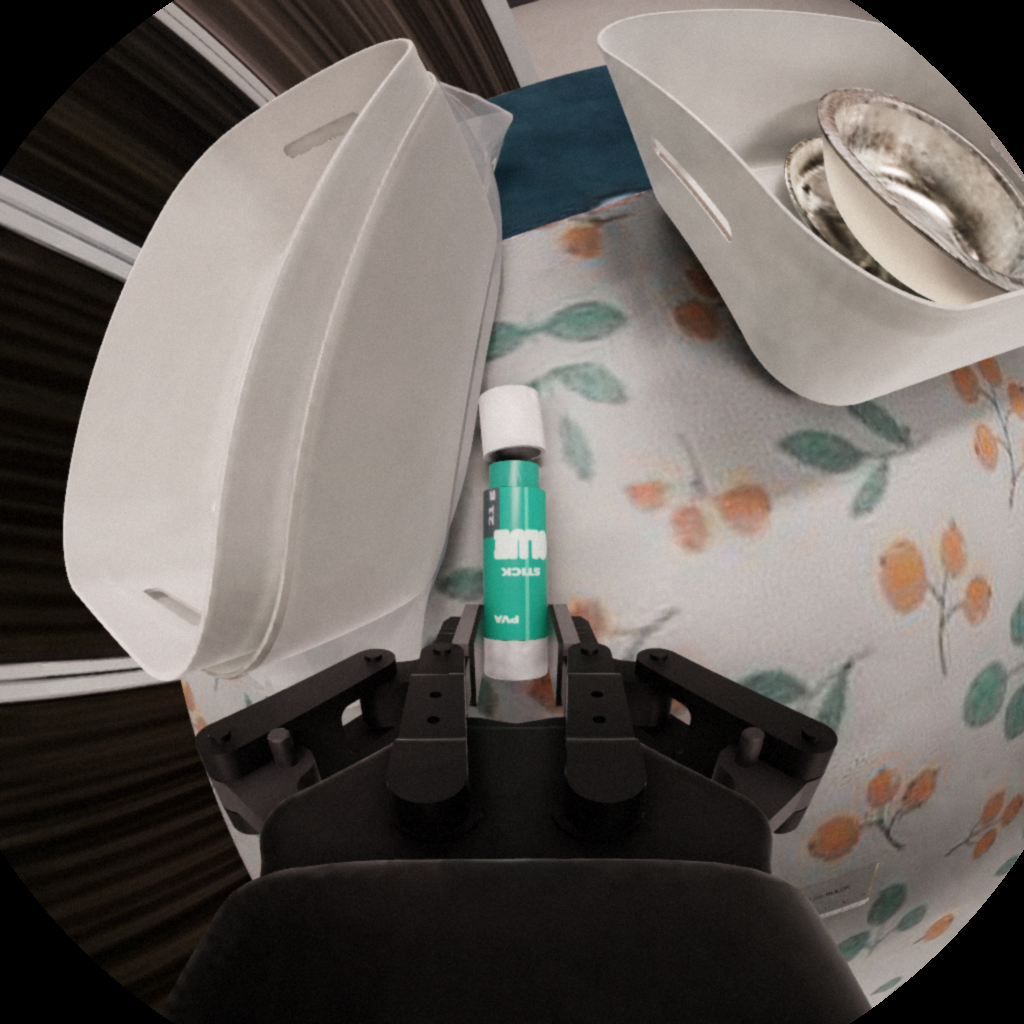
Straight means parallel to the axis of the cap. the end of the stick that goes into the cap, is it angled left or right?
right

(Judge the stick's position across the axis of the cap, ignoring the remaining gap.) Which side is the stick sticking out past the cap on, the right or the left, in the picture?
left

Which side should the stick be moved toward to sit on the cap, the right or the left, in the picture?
right
